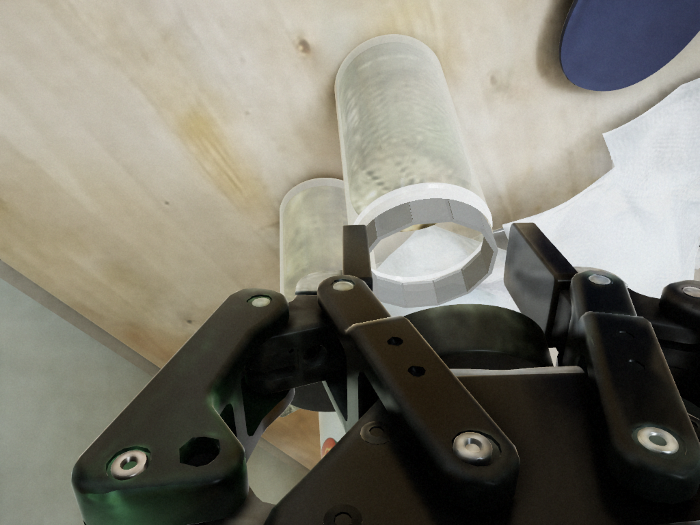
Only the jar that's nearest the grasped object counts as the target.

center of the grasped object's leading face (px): x=451, y=356
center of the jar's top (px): x=426, y=268
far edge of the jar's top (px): x=436, y=306
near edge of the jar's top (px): x=415, y=221
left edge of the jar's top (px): x=358, y=283
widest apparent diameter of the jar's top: 141 px
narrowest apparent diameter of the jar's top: 86 px
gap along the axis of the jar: 33.0 mm
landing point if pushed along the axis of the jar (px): x=429, y=264
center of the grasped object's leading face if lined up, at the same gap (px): x=448, y=360

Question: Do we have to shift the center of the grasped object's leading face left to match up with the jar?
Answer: yes

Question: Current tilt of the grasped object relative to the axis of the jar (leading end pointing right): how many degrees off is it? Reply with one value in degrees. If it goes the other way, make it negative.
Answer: 4

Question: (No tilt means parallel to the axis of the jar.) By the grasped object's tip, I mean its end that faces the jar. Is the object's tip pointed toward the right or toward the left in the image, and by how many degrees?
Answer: Toward the right, 4°

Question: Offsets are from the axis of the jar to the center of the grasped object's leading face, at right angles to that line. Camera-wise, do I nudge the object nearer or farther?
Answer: farther

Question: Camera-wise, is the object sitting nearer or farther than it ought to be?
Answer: nearer
